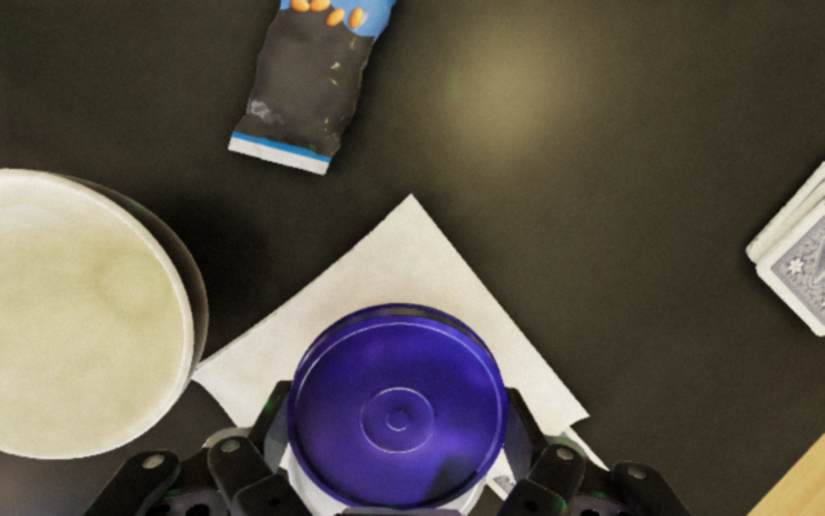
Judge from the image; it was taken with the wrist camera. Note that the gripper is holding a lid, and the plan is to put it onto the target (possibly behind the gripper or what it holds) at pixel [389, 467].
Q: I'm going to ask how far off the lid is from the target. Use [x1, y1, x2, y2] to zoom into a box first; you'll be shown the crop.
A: [150, 66, 600, 516]
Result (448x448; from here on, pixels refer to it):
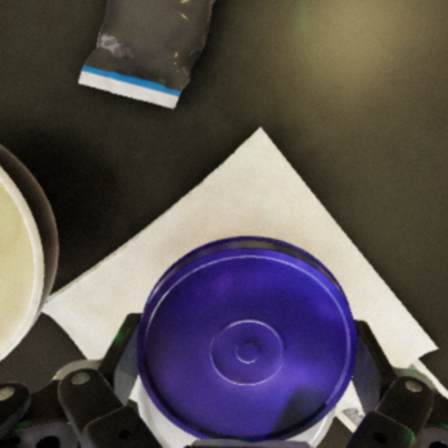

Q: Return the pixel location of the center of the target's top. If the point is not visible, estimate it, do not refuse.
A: [239, 399]

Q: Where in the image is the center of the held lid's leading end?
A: [247, 336]

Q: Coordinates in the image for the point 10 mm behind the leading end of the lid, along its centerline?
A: [248, 351]

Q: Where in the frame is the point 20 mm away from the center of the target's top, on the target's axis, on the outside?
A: [238, 438]

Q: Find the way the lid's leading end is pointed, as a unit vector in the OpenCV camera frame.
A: [-0.04, -0.20, 0.98]

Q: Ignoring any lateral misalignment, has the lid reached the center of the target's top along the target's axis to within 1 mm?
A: Yes

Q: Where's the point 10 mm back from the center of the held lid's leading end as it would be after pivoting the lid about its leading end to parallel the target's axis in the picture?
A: [248, 350]

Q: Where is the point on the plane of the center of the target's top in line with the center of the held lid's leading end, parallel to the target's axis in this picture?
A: [247, 335]

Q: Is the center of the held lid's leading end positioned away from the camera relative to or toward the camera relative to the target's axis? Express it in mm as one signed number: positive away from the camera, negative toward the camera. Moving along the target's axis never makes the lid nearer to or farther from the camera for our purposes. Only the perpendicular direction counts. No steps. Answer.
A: -30.8

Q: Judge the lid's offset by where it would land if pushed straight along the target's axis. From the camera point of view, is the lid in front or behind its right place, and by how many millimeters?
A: In front, 30.8 mm

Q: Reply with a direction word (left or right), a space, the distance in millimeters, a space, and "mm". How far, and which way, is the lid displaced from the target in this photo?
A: right 3.7 mm
